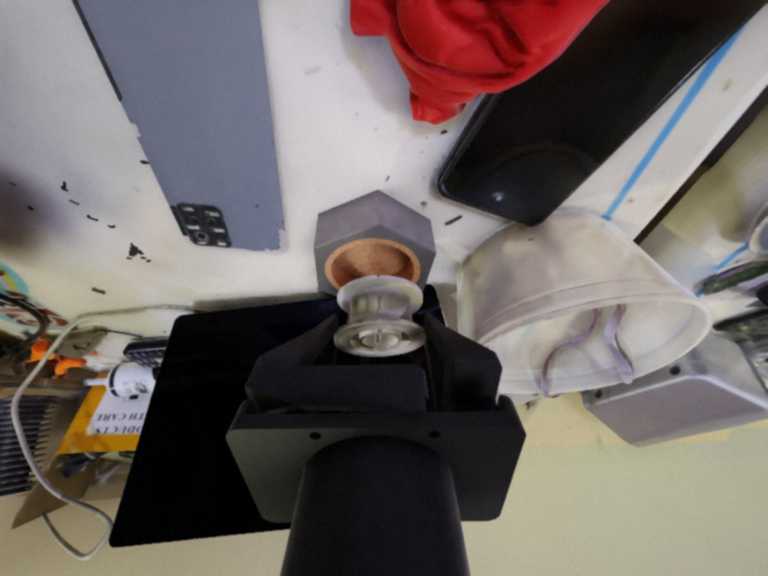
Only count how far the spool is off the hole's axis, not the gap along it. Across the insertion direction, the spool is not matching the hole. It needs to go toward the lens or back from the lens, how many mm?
Toward the lens, 3.1 mm.

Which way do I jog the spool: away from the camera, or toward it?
toward

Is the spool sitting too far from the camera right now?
Yes

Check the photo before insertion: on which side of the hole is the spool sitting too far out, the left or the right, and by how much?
The right, 4.5 mm

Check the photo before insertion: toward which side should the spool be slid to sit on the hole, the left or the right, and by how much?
The left, 4.5 mm

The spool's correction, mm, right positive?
-4.5 mm

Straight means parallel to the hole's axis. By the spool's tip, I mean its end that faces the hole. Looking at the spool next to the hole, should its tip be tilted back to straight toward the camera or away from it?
Its tip should be tilted back away from the camera.

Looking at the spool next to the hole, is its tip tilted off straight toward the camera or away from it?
Its tip is tilted off toward the camera.
